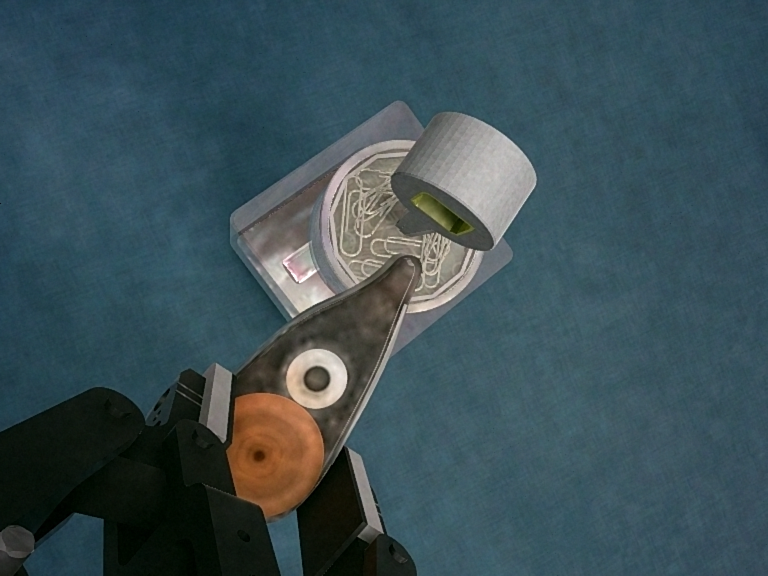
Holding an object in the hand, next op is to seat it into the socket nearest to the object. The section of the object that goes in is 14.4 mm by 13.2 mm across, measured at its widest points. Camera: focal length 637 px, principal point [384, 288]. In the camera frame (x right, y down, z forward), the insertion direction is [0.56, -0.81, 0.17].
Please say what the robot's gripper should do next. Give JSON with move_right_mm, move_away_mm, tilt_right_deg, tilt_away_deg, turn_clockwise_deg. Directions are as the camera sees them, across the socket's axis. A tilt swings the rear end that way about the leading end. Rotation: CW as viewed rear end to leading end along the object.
{"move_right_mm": -0.4, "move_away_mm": -2.2, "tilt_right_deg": 4, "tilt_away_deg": -8, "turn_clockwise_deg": -3}

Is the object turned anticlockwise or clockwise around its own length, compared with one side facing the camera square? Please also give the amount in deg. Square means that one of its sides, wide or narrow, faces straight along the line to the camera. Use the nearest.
13 degrees clockwise

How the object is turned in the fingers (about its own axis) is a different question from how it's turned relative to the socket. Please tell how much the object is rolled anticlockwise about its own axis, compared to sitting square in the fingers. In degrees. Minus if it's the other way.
8

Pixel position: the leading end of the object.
[413, 256]

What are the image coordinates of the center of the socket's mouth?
[441, 214]

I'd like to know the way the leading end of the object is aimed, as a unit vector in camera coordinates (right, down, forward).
[0.62, -0.78, 0.03]

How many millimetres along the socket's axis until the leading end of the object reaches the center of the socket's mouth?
14.1 mm

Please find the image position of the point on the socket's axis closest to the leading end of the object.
[413, 254]

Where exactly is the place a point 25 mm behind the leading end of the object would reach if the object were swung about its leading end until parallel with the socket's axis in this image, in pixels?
[364, 328]

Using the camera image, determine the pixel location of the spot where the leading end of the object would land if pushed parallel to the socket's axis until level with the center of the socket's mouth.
[440, 217]
